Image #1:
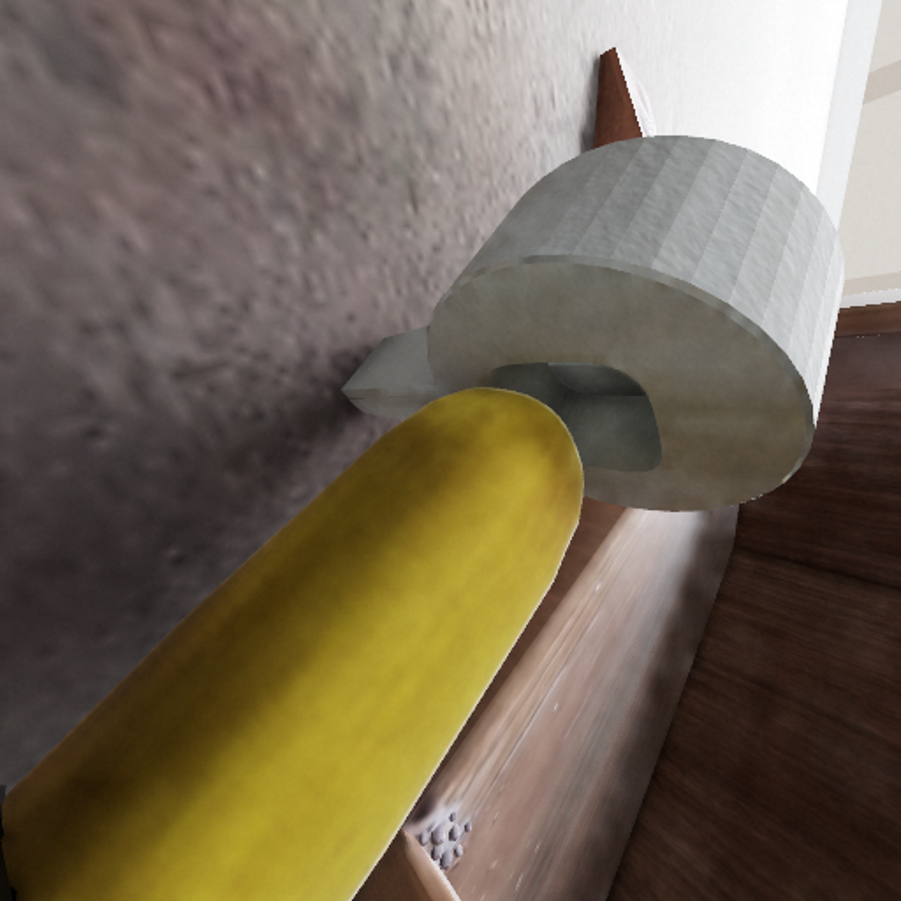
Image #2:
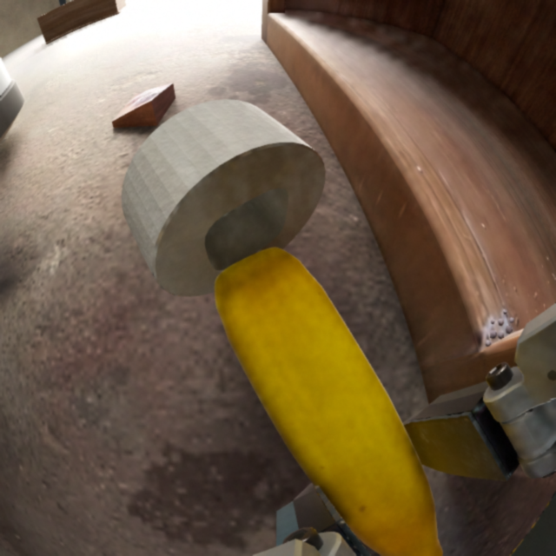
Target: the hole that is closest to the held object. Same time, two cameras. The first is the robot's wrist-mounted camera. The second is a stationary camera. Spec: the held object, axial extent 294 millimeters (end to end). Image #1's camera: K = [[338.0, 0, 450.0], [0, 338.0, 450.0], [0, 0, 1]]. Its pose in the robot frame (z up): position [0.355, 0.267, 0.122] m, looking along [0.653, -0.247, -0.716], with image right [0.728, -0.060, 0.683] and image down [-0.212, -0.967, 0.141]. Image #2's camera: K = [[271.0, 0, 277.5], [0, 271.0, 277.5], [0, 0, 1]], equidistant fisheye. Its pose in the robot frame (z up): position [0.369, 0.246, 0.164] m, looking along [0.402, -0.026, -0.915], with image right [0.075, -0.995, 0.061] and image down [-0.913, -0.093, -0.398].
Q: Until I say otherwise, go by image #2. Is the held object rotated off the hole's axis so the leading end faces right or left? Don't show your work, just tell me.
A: Right

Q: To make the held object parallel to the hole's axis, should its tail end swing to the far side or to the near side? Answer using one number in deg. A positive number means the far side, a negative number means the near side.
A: -4.7

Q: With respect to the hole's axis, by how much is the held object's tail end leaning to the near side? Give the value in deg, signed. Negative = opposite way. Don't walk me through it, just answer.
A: -4.7

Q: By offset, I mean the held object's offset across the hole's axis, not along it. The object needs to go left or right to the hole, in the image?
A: Right

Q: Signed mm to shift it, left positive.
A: -7.9 mm
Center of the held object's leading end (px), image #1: (524, 433)
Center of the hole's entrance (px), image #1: (567, 421)
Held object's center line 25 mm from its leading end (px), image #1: (434, 541)
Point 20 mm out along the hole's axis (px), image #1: (524, 506)
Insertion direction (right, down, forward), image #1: [0.51, -0.80, 0.33]
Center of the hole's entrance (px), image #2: (249, 232)
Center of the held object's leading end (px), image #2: (246, 267)
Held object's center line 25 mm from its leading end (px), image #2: (285, 337)
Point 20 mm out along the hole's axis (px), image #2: (286, 277)
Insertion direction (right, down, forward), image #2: [-0.60, -0.75, 0.28]
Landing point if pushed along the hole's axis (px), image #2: (230, 247)
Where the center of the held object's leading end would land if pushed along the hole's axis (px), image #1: (545, 395)
